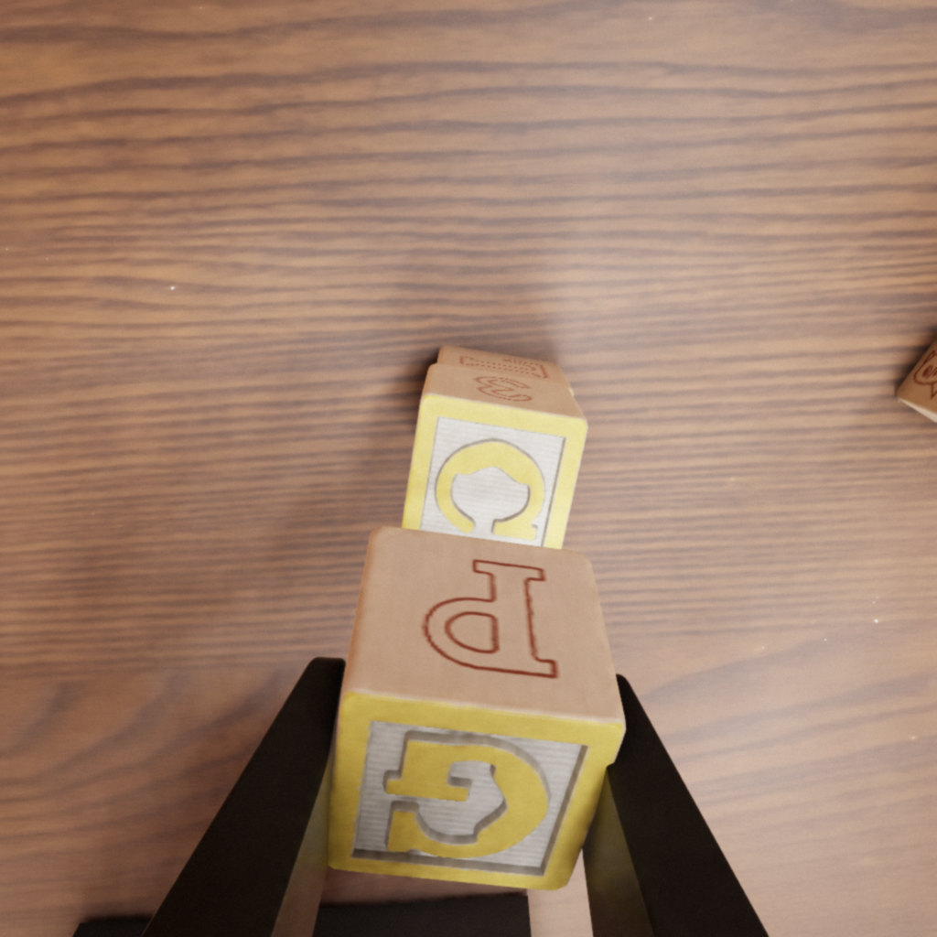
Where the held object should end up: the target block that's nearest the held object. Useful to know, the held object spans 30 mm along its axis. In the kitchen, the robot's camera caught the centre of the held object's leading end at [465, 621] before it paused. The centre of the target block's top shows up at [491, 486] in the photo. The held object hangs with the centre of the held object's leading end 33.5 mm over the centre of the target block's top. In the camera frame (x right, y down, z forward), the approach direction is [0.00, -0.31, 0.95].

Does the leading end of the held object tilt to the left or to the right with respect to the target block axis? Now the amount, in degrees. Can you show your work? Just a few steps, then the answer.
Leading end at [465, 621]
20 mm back along its center line: [464, 731]
If it were straight, that would be at [464, 703]
The difference has a component of 1.0 px to the left
At about 8.3 px/mm, that's 1.0 / 8.3 = 0.1 mm
Its back end leans asin(0.1 / 20) = 0° that way
Answer: 0°

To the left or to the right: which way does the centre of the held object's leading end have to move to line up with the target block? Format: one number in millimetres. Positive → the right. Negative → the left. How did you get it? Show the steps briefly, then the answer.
Leading end at [465, 621], target block at [491, 486]
Gap along the axis ≈ 33.5 mm
Pushed straight on, it lands at [466, 532]
Its miss has a component of 26.4 px to the left
Scale that way ≈ 5.51 px/mm
Offset = 26.4 / 5.51 = 4.8 mm
Answer: +4.8

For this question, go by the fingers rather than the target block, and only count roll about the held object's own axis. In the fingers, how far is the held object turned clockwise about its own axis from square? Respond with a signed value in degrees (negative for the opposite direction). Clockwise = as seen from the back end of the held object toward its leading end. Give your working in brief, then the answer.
Across its leading end, its midline runs from [361, 608] to [567, 634]
Square in the fingers, that would run from [360, 615] to [569, 626]
So it's rolled about 5° clockwise
Answer: +5

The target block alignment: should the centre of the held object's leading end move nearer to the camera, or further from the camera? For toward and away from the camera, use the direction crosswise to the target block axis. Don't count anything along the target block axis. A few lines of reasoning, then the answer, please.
Leading end at [465, 621], target block at [491, 486]
Gap along the axis ≈ 33.5 mm
Pushed straight on, it lands at [466, 532]
Its miss has a component of 45.1 px further from the camera
Scale that way ≈ 5.16 px/mm
Offset = 45.1 / 5.16 = 8.7 mm
Answer: nearer

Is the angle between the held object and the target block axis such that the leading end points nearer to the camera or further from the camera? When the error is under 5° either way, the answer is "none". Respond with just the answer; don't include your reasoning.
nearer

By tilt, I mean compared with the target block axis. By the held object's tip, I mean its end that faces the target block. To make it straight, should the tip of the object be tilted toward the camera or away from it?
The tip should be tilted 13° away from the camera.

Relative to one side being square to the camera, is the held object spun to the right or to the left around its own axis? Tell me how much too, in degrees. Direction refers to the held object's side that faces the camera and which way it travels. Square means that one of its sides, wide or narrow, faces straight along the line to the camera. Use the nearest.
right, 9°

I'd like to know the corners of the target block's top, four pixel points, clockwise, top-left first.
[420, 391], [591, 418], [557, 574], [396, 549]

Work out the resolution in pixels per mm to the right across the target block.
5.6

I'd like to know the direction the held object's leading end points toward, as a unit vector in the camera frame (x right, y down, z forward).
[0.00, -0.50, 0.86]

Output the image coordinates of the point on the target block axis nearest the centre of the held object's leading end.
[497, 564]
